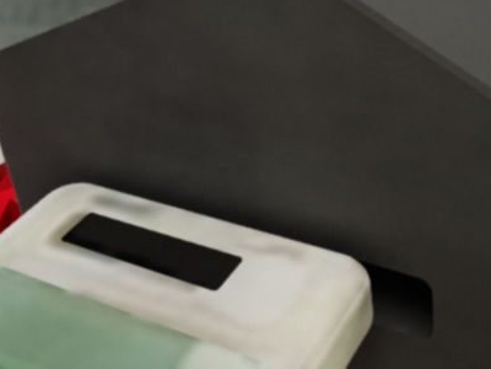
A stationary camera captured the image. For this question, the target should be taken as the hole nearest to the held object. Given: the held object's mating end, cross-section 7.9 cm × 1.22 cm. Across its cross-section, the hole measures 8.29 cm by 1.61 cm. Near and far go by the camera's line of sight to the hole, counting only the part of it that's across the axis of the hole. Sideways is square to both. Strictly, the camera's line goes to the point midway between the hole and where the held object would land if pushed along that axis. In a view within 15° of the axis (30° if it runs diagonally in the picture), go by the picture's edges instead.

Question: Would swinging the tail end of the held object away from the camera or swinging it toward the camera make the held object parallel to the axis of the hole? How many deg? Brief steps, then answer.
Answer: If it were straight, the held object would be seen about 53° from end-on
It's seen about 53° from end-on
Its tail end leans 53 - 53 = 0°
Answer: 0°
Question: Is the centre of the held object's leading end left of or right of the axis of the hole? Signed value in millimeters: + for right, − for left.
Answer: -8.6
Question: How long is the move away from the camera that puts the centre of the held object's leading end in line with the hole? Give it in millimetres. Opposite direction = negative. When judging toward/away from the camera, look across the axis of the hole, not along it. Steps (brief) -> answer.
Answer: Leading end at [211, 233], hole at [246, 256]
Gap along the axis ≈ 2.9 mm
Pushed straight in, it lands at [218, 225]
Its miss has a component of 5.1 px toward the camera
Scale that way ≈ 2.91 px/mm
Offset = 5.1 / 2.91 = 1.8 mm
Answer: 1.8
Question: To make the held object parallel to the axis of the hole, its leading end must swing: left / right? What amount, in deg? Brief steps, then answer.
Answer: Leading end at [211, 233]
30 mm back along its center line: [125, 329]
If it were straight, that would be at [127, 331]
The difference has a component of 3.0 px left
At about 5.38 px/mm, that's 3.0 / 5.38 = 0.6 mm
Its tail end leans asin(0.6 / 30) = 1° that way, so its leading end points right
Answer: left, 1°
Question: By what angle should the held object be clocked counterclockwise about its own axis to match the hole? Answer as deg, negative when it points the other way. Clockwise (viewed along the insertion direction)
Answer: -1
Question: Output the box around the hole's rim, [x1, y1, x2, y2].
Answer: [90, 183, 433, 342]
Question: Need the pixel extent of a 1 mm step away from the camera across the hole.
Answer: 2.9
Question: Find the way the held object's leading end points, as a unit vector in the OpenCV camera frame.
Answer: [0.52, -0.46, 0.72]
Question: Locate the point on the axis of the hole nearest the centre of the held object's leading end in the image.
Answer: [239, 264]
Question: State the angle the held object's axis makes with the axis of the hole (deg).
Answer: 1°
